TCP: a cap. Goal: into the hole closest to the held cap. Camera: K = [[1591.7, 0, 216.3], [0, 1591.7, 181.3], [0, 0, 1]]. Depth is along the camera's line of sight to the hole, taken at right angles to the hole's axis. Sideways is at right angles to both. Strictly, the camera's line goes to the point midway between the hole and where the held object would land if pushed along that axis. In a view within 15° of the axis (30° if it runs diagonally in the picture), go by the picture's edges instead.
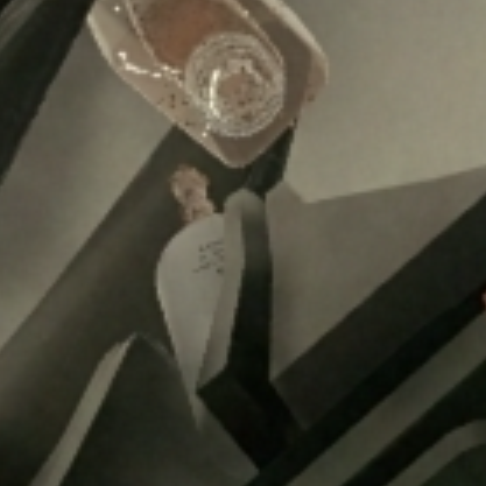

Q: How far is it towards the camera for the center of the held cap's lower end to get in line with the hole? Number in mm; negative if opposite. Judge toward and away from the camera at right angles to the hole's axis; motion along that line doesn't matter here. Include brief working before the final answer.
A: Leading end at [184, 174], hole at [241, 96]
Gap along the axis ≈ 1.0 mm
Pushed straight in, it lands at [183, 171]
Its miss has a component of 33.3 px away from the camera
Scale that way ≈ 7.37 px/mm
Offset = 33.3 / 7.37 = 4.5 mm
=> 4.5
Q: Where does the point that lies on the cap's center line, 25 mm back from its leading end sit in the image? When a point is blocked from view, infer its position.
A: [220, 271]
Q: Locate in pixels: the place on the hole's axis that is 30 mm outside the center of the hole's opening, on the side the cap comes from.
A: [308, 192]
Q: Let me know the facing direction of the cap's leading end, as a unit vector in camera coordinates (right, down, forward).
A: [-0.17, -0.43, 0.89]
